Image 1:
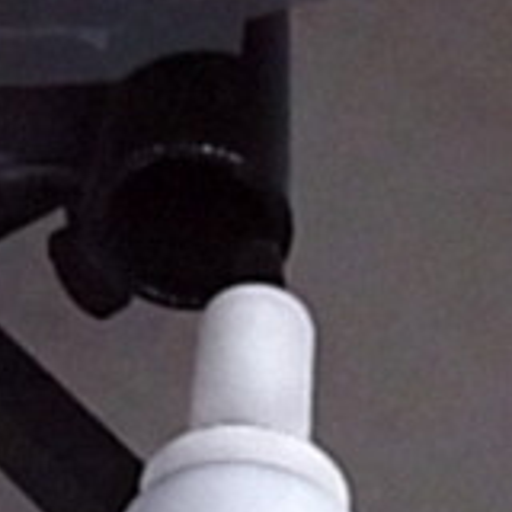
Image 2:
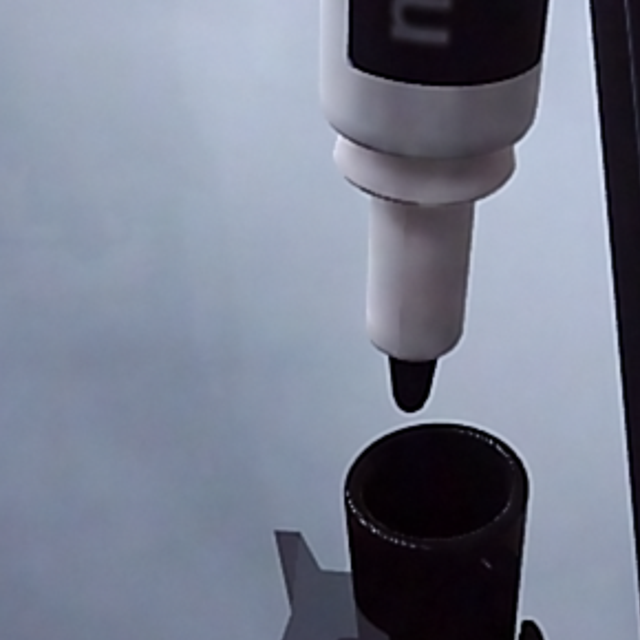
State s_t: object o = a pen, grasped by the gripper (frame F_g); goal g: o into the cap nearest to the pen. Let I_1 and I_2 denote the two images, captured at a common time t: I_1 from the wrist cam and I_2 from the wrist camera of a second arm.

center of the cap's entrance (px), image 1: (187, 231)
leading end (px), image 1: (262, 245)
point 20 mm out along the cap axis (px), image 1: (169, 432)
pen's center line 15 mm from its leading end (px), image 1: (250, 406)
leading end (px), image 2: (409, 409)
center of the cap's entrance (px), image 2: (437, 480)
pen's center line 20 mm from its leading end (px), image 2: (423, 192)
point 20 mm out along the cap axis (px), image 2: (439, 264)
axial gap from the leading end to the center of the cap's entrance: 3.0 mm
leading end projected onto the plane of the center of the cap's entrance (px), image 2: (410, 439)
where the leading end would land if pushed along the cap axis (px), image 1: (263, 217)
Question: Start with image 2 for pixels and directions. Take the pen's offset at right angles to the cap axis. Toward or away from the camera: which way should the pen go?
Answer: Toward the camera
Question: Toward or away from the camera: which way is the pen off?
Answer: Away from the camera
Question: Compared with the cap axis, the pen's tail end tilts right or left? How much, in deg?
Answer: 3° right
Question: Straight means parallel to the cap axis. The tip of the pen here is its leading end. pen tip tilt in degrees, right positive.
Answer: -3
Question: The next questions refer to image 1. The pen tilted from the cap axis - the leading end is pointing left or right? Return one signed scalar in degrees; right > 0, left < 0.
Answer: 0
